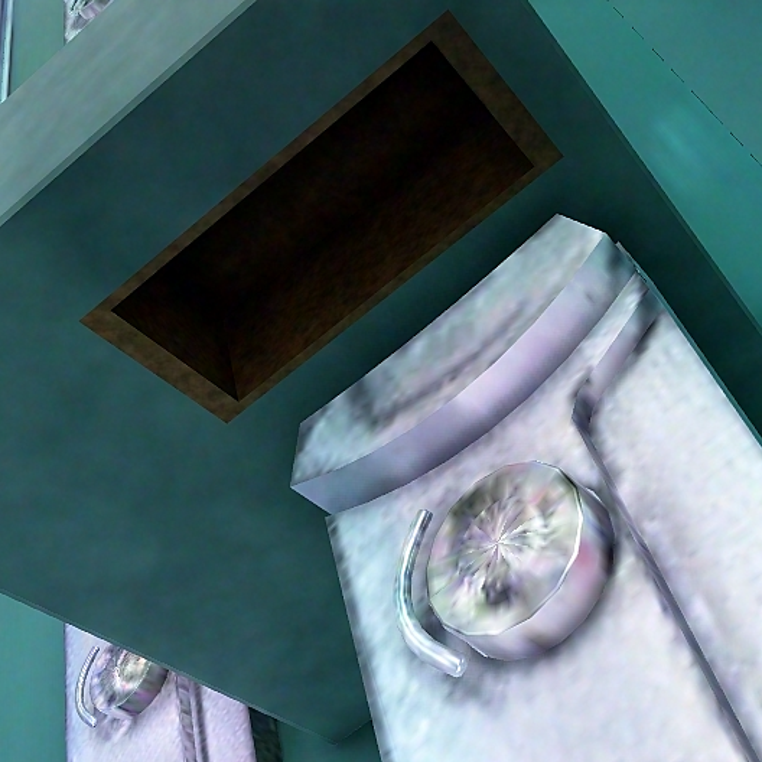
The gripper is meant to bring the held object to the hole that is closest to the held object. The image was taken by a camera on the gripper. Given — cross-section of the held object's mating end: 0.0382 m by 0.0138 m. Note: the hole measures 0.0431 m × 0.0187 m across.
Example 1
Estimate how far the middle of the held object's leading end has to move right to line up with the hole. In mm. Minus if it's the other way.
-8.8

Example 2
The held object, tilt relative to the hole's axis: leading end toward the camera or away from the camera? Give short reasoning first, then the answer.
If it were straight, the held object would be seen about 41° from end-on
It's seen about 39° from end-on
Its rear end leans 41 - 39 = 2° toward the camera, so its leading end points away from the camera
Answer: away

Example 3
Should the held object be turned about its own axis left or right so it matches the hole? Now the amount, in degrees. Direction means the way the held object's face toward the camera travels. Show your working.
Across its leading end, its midline runs from (327, 472) to (617, 239)
Matched to the hole, that would run from (324, 470) to (619, 242)
So it's rolled about 1° left
Answer: right, 1 degree

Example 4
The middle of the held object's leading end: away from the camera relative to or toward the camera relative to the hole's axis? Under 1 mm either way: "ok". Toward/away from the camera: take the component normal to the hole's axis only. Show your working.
Leading end at (467, 359), hole at (326, 237)
Gap along the axis ≈ 17.3 mm
Pushed straight in, it lands at (425, 266)
Its miss has a component of 62.0 px away from the camera
Scale that way ≈ 7.73 px/mm
Offset = 62.0 / 7.73 = 8.0 mm
Answer: away

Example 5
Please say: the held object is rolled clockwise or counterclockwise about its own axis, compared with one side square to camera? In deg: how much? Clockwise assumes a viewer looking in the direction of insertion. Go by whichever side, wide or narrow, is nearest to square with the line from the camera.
counterclockwise, 19 degrees

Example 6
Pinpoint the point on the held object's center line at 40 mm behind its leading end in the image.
(603, 671)

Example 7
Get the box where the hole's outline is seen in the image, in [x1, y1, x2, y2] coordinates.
[110, 40, 534, 402]

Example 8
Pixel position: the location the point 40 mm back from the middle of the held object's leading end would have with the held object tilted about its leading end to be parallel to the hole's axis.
(608, 679)
